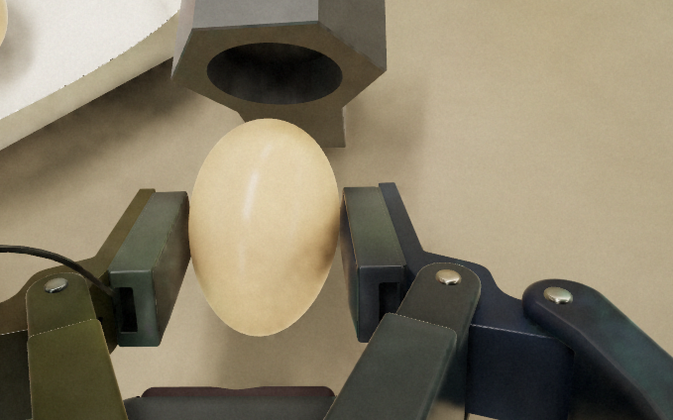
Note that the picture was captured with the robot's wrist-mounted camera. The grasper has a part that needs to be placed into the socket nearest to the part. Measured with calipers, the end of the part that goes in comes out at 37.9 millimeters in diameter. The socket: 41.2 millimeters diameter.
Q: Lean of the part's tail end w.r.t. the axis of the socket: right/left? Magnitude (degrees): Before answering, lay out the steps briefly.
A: Leading end at (272, 120)
50 mm back along its center line: (258, 297)
If it were straight, that would be at (262, 296)
The difference has a component of 4.2 px left
At about 3.74 px/mm, that's 4.2 / 3.74 = 1.1 mm
Its tail end leans asin(1.1 / 50) = 1° that way, so its leading end points right
So: Left, 1°

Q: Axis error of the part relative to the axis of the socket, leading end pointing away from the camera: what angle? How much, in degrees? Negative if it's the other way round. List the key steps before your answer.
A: If it were straight, the part would be seen about 68° from end-on
It's seen about 75° from end-on
Its tail end leans 75 - 68 = 7° away from the camera, so its leading end points towards the camera
So: -7

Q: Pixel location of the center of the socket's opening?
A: (274, 76)

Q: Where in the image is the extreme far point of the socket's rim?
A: (272, 104)

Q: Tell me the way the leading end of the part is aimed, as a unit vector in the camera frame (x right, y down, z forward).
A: [0.08, -0.96, 0.26]

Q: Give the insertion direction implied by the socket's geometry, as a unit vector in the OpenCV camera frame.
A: [0.06, -0.92, 0.39]

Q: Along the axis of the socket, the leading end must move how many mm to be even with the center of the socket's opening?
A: 14.2 mm

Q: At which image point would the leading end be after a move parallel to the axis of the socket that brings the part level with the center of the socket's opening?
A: (274, 77)
